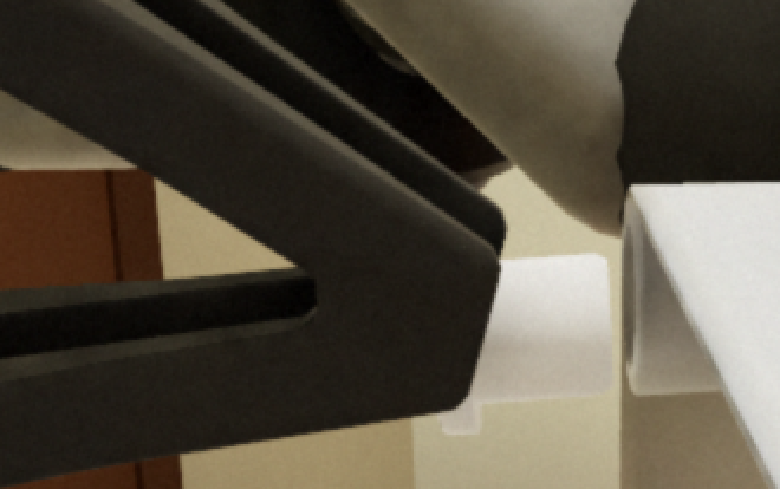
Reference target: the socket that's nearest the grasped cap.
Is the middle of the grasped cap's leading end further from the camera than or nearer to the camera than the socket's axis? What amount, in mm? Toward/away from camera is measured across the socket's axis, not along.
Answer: Can't tell exactly from this view: somewhere between 9 mm nearer and 4 mm further. I'd look again from closer, or from another side.

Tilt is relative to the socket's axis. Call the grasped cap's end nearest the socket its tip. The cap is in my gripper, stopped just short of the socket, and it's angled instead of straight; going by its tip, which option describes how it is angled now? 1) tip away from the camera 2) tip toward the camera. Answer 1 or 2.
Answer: 2

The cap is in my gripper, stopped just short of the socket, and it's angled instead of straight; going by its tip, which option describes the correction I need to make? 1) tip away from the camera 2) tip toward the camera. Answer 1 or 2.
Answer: 1

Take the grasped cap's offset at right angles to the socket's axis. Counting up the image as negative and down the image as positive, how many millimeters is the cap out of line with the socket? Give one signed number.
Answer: +2 mm

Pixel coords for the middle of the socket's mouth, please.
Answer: (630, 296)

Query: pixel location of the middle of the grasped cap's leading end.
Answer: (610, 323)

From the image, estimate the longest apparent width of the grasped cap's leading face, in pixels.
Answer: 141

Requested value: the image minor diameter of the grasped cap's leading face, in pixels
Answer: 2

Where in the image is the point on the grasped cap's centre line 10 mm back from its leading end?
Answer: (500, 331)

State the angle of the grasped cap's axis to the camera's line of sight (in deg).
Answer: 89

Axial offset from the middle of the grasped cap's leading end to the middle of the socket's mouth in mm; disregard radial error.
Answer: 2 mm

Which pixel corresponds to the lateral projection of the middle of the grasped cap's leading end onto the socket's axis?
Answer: (606, 297)

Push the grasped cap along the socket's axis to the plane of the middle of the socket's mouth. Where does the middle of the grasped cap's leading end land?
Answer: (634, 322)

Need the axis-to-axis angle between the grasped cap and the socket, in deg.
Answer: 3
